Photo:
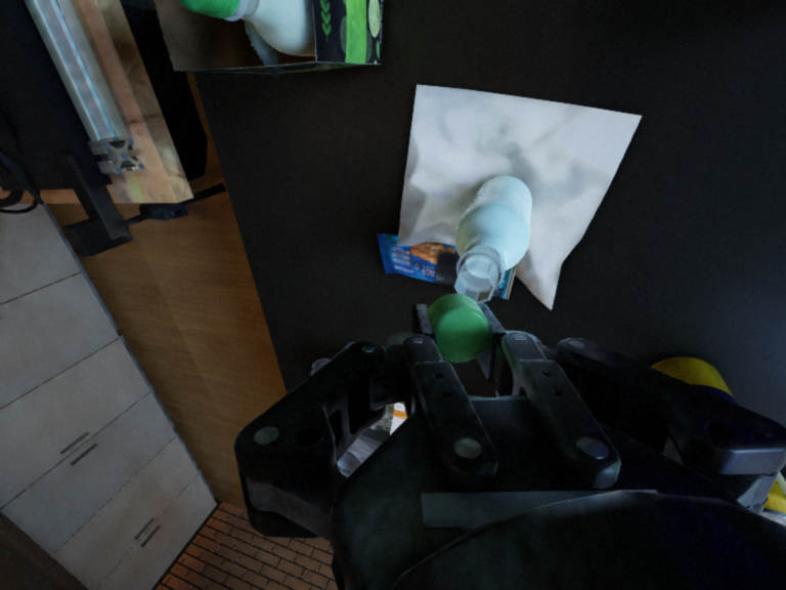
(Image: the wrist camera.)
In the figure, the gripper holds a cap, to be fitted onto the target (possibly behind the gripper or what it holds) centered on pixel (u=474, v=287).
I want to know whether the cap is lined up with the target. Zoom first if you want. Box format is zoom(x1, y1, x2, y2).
zoom(390, 240, 510, 360)
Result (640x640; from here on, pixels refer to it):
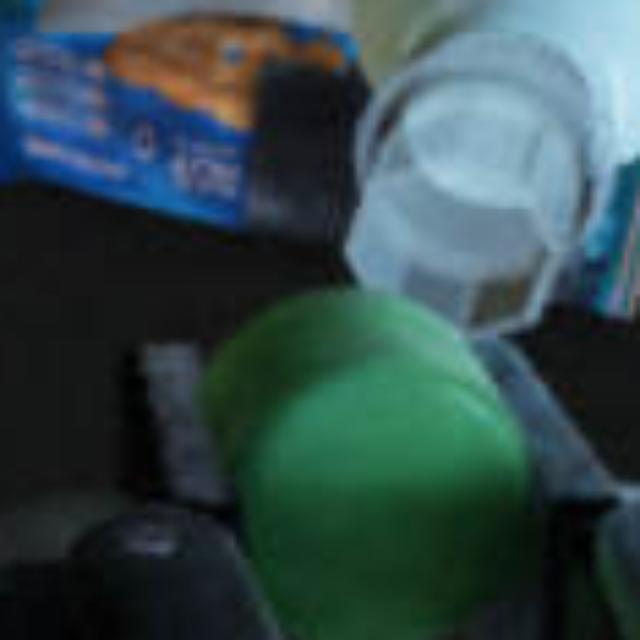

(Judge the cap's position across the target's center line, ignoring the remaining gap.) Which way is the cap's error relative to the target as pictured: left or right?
Left

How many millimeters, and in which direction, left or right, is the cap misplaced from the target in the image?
4.2 mm, left

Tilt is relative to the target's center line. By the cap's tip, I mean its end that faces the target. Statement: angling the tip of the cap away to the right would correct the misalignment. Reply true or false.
true

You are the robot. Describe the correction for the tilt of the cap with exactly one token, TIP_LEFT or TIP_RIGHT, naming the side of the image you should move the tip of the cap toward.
TIP_RIGHT

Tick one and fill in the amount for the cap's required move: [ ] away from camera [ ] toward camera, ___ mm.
Toward camera, 5.7 mm

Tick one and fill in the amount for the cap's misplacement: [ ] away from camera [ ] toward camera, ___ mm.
Away from camera, 5.7 mm

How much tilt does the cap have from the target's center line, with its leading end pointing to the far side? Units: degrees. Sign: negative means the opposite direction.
17

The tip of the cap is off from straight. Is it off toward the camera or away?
away

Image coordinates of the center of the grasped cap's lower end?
[338, 429]

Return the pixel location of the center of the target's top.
[452, 252]

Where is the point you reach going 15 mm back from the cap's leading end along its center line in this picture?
[373, 504]

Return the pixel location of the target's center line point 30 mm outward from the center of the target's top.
[394, 424]

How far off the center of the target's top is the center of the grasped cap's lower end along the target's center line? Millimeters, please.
25.3 mm

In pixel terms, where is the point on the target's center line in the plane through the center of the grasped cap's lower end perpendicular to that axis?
[404, 393]

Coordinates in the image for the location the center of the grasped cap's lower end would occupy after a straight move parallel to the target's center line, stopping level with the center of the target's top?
[392, 287]
